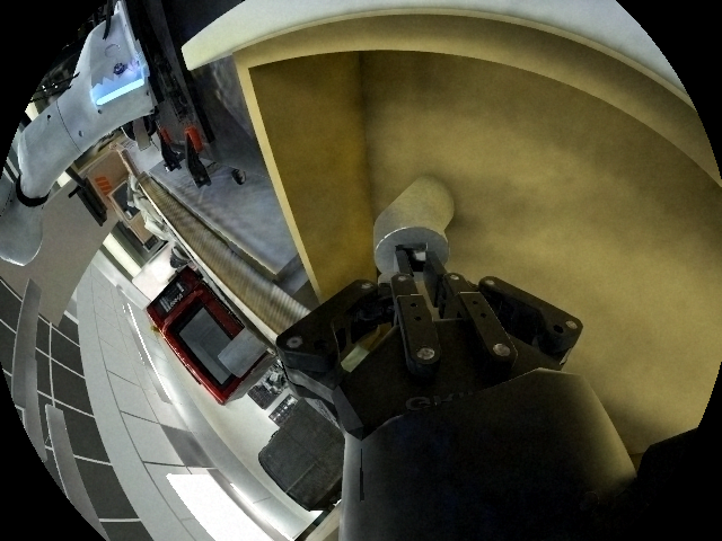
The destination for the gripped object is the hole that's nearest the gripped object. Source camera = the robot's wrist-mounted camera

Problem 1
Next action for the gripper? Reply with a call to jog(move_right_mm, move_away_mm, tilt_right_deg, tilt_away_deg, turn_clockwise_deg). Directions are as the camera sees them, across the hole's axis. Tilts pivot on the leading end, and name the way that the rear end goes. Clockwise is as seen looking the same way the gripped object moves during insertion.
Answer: jog(-0.6, 1.8, 0, 4, -9)
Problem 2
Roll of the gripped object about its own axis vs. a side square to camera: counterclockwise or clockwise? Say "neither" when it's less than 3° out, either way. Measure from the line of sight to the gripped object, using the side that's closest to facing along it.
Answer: clockwise
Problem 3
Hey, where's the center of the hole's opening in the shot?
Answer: (412, 257)
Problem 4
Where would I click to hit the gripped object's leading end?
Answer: (413, 259)
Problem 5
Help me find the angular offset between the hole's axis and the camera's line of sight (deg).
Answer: 44
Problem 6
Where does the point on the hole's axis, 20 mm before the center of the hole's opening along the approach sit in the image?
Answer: (416, 278)
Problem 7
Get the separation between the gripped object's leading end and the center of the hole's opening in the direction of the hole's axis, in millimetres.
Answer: 4.1
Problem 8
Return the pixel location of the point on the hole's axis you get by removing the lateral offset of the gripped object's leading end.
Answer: (413, 261)
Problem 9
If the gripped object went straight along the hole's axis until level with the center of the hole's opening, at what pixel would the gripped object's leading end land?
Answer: (413, 255)
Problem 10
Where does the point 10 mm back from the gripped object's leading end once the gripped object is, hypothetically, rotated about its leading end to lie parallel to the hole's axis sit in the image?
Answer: (415, 270)
